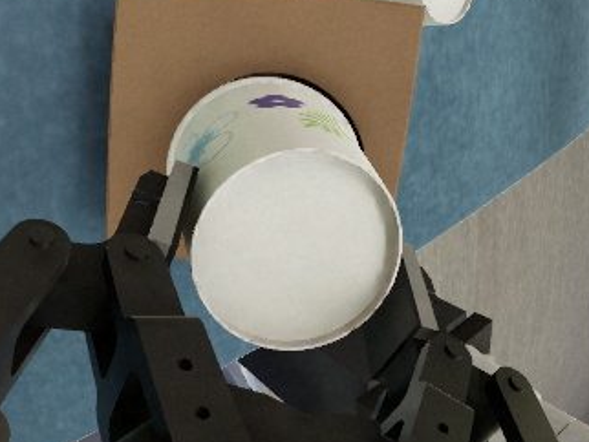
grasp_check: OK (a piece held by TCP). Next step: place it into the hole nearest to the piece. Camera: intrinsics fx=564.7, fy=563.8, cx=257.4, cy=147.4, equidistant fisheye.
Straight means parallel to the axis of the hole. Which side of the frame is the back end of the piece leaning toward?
Right
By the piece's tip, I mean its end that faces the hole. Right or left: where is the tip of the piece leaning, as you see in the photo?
left
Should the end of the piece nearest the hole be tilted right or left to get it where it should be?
right
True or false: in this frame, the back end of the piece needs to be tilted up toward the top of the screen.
False
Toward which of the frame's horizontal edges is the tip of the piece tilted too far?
Toward the bottom edge
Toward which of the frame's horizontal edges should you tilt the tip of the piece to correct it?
Toward the top edge
